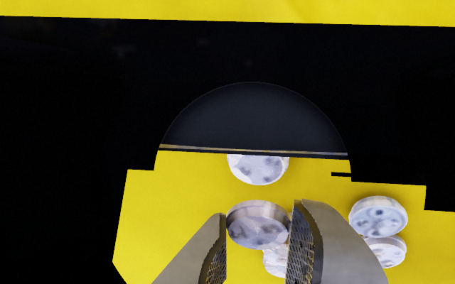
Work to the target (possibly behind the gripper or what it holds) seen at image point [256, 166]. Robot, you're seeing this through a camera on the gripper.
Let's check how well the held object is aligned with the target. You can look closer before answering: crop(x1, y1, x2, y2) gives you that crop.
crop(200, 90, 370, 260)
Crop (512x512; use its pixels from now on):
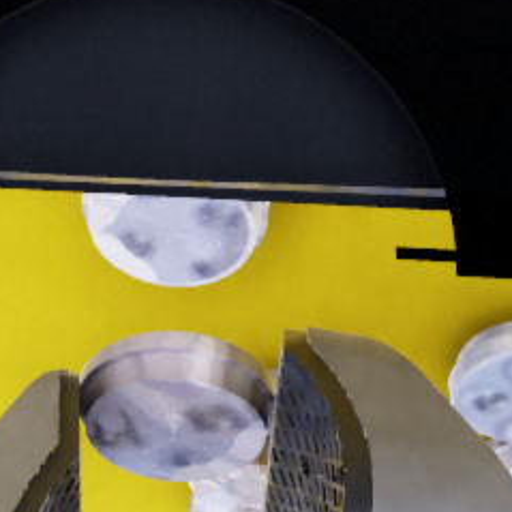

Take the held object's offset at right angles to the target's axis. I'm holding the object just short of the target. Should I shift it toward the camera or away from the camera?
I should shift it toward the camera.

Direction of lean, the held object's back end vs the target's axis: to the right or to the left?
Right

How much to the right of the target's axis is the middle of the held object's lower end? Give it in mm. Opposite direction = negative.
3.1
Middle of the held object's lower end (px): (176, 390)
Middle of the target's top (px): (171, 230)
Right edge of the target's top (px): (257, 240)
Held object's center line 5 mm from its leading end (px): (174, 422)
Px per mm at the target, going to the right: 7.3
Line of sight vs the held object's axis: 54.3°
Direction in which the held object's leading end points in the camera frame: [0.10, -0.67, 0.73]
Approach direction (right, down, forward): [0.15, -0.66, 0.74]
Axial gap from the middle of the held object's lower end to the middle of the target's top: 17.6 mm
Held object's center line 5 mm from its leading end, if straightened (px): (172, 422)
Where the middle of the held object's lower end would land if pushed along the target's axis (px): (186, 291)
